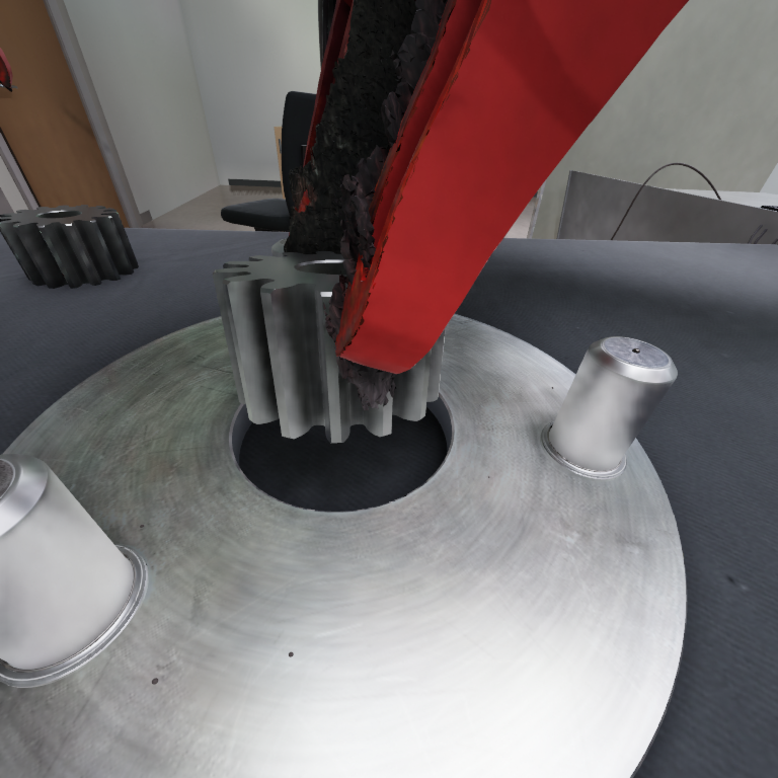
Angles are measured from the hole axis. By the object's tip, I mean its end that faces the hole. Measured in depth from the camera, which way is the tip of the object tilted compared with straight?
Toward the camera

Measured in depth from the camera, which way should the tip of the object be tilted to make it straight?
Away from the camera
